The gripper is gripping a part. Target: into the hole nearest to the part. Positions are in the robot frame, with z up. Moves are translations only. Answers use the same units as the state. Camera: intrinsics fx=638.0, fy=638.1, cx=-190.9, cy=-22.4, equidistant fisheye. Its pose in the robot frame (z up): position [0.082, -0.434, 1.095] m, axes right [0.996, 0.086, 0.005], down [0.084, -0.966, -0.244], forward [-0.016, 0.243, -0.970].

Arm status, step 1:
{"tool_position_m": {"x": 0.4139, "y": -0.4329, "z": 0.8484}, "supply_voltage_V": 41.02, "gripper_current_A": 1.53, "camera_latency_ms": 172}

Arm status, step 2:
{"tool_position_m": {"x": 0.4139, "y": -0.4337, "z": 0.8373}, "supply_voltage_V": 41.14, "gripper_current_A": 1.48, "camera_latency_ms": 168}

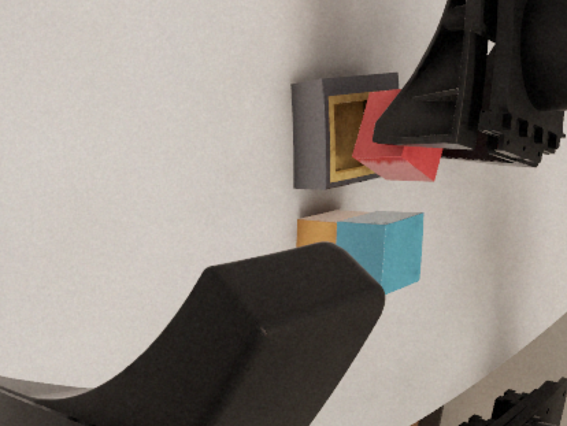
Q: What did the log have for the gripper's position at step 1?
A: {"x": 0.4139, "y": -0.4329, "z": 0.8484}
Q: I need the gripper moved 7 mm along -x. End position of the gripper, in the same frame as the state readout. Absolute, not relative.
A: {"x": 0.4069, "y": -0.4337, "z": 0.8373}
